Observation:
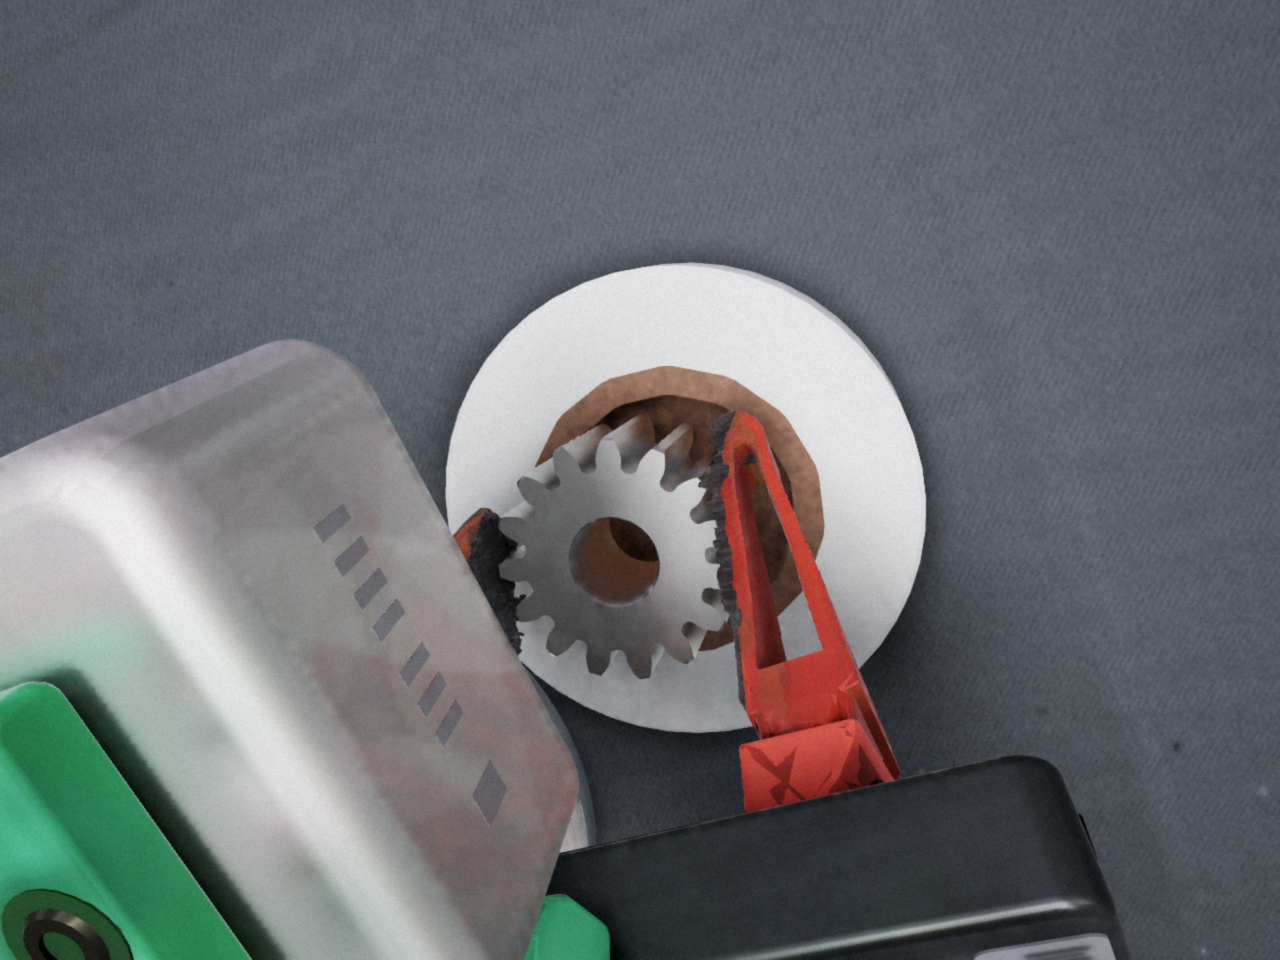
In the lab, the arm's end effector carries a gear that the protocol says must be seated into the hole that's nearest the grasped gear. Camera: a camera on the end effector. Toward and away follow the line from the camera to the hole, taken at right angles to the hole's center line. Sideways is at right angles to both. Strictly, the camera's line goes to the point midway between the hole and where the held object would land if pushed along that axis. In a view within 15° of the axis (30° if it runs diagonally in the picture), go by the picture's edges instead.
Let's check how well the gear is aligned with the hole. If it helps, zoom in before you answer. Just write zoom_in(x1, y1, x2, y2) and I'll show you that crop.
zoom_in(420, 330, 840, 750)
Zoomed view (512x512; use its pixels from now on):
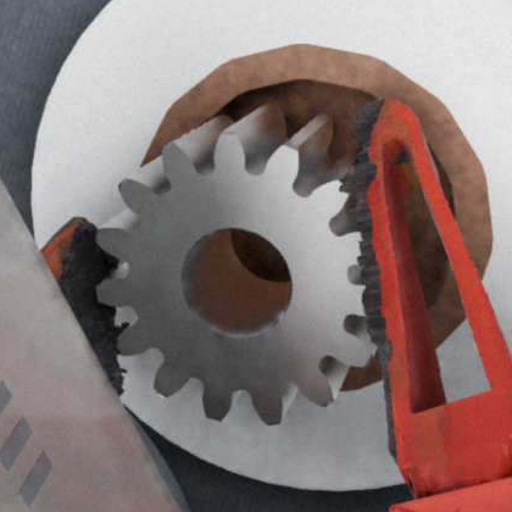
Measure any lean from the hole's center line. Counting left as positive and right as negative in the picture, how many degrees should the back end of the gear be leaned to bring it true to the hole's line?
-3°
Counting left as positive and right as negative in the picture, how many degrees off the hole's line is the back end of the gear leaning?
3°
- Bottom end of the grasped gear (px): [277, 235]
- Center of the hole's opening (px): [308, 225]
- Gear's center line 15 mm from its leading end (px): [254, 262]
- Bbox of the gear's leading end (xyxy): [151, 103, 410, 360]
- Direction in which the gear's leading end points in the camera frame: [0.23, -0.22, 0.95]
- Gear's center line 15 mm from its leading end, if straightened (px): [257, 266]
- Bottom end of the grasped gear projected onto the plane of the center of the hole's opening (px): [285, 223]
